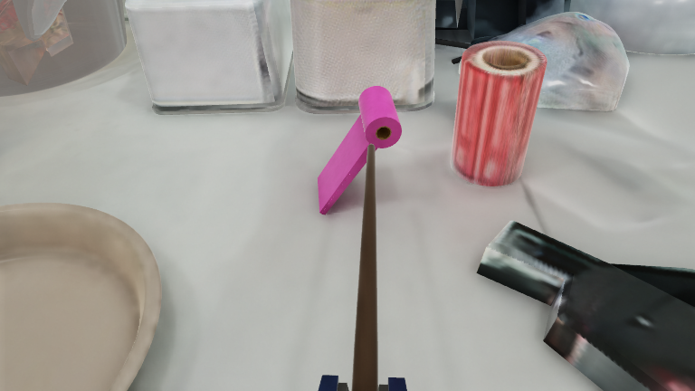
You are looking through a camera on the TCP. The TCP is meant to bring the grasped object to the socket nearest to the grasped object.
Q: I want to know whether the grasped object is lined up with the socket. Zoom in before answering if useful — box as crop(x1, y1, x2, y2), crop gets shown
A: crop(320, 110, 420, 210)
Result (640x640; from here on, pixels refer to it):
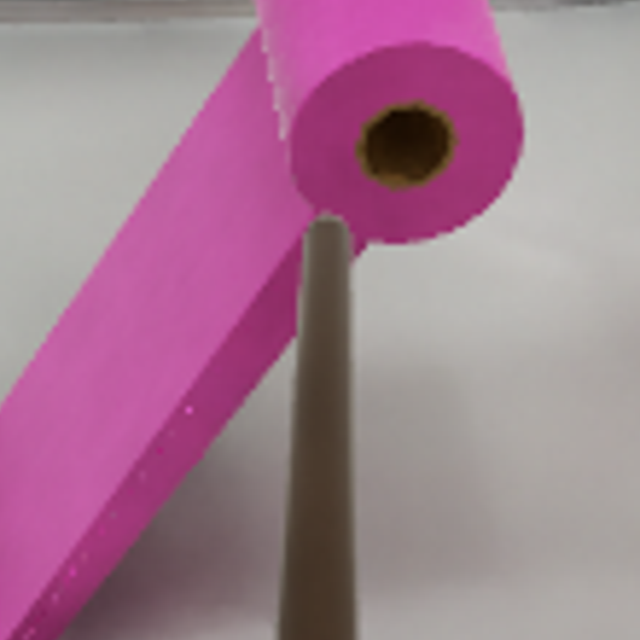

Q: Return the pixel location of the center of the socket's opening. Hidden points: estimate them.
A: [406, 145]

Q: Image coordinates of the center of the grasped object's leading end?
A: [327, 230]

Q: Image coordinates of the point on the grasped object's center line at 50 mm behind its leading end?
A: [320, 501]

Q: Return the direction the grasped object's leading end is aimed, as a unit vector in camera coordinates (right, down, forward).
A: [0.05, -0.49, 0.87]

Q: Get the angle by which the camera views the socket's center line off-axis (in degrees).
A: 33°

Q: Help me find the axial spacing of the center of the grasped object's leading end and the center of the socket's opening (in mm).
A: 10.4 mm

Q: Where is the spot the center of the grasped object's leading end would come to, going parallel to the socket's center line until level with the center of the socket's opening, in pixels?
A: [314, 166]

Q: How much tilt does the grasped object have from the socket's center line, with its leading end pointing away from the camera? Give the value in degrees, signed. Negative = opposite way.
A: 11

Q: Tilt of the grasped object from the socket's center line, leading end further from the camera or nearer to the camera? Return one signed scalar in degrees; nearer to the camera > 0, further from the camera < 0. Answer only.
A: -11

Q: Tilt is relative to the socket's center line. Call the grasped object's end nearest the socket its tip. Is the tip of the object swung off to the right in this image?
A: Yes.

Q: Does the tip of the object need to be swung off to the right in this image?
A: No.

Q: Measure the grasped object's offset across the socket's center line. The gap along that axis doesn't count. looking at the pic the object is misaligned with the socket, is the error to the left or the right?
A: to the left

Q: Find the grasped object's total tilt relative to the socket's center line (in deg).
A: 13°
